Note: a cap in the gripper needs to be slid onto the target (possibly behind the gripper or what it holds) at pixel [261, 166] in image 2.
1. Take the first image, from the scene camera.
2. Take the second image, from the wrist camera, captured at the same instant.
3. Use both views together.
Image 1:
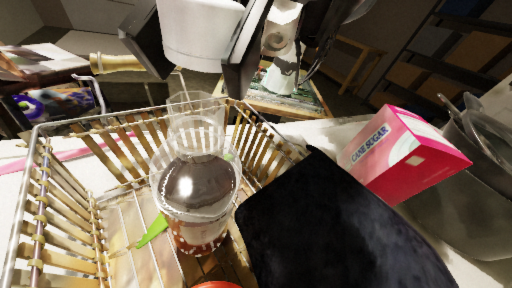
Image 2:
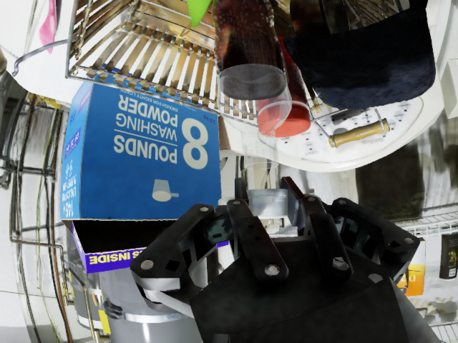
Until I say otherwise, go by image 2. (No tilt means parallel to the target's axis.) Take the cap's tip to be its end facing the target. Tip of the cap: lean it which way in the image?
Left
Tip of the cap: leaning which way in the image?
Right
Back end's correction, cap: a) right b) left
a
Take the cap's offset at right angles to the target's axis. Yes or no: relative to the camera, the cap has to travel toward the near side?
No
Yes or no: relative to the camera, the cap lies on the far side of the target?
No
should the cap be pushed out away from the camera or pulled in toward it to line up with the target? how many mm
pushed out away from the camera, 6.5 mm
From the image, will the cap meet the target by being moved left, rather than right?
Yes
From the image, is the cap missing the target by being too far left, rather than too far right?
No
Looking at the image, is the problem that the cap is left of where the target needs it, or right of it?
It's right of it.
